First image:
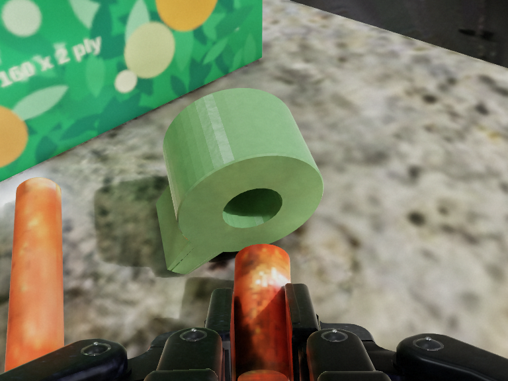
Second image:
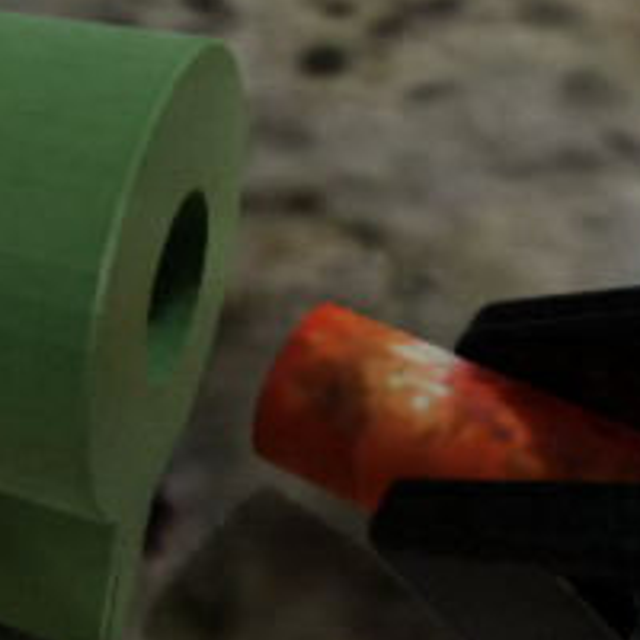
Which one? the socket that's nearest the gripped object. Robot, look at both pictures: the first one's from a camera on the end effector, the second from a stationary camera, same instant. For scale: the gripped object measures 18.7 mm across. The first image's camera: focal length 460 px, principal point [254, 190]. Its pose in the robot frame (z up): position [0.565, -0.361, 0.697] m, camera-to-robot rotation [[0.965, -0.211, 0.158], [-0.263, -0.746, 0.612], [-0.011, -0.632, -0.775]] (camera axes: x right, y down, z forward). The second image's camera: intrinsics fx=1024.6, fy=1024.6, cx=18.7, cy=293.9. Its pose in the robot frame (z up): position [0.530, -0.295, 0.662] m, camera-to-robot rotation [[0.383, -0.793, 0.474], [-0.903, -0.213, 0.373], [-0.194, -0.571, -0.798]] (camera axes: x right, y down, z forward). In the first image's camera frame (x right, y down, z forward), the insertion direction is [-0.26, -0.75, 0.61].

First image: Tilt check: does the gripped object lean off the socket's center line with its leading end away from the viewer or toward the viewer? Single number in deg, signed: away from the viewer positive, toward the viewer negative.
8.5
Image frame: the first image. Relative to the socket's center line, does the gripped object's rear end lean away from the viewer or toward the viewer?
Toward
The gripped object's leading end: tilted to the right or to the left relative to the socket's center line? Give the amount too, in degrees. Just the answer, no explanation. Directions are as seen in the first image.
Right, 14.5°
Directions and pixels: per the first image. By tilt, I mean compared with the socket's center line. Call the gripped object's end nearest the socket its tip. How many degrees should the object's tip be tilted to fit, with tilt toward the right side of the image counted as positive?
-14.5°
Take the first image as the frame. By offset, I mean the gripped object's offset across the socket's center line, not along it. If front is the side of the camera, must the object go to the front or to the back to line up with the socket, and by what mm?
To the front, 12.8 mm.
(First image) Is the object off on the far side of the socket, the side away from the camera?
Yes
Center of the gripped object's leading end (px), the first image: [262, 260]
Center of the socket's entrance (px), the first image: [252, 209]
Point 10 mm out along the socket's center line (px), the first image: [260, 232]
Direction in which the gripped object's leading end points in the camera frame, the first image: [0.01, -0.71, 0.71]
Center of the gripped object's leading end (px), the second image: [297, 381]
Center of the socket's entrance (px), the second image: [178, 287]
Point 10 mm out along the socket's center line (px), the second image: [273, 308]
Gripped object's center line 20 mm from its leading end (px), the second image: [477, 464]
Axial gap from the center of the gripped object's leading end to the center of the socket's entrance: 12.7 mm
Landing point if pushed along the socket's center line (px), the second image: [185, 354]
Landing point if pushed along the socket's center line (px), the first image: [252, 231]
